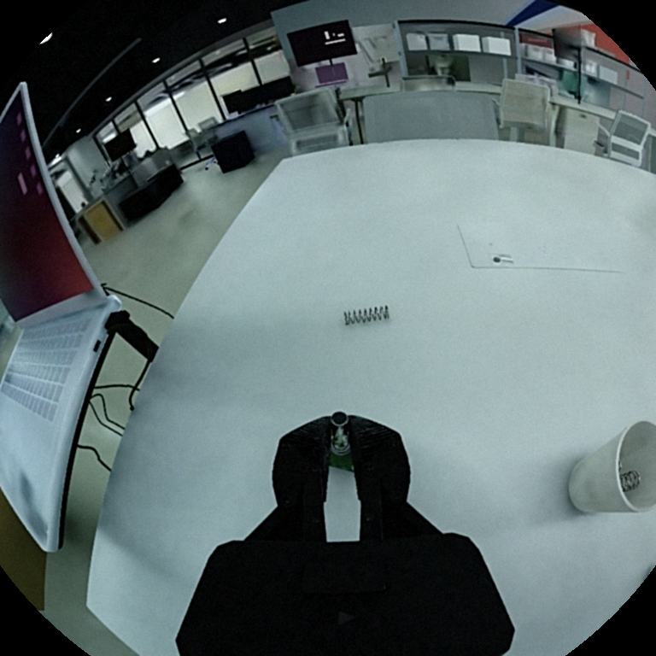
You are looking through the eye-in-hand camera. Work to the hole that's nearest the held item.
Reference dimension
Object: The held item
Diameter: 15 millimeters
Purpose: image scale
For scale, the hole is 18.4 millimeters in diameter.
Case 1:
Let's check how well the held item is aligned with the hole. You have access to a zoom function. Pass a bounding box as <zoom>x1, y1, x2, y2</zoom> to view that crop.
<zoom>290, 400, 390, 500</zoom>
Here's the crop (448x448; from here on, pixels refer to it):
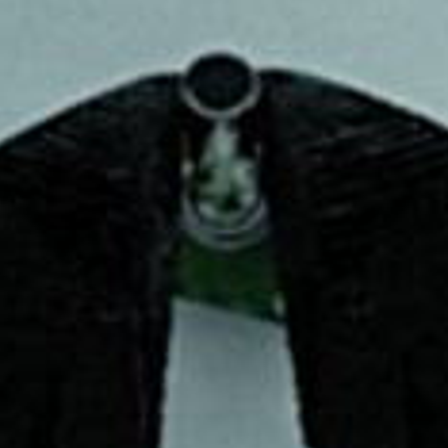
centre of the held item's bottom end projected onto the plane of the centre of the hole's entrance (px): (233, 209)
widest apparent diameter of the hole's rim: 100 px
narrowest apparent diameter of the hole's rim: 93 px
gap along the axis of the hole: 7.8 mm
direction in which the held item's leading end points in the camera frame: [0.05, 0.64, 0.77]
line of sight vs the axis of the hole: 18°
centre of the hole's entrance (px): (230, 193)
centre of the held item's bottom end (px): (225, 199)
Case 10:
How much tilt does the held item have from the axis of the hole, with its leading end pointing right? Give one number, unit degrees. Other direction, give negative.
-11
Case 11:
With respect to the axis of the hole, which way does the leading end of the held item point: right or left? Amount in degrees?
11° left
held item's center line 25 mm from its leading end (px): (223, 157)
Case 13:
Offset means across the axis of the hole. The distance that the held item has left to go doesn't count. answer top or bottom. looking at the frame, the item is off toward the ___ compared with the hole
bottom
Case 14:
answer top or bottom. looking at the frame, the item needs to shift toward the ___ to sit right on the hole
top
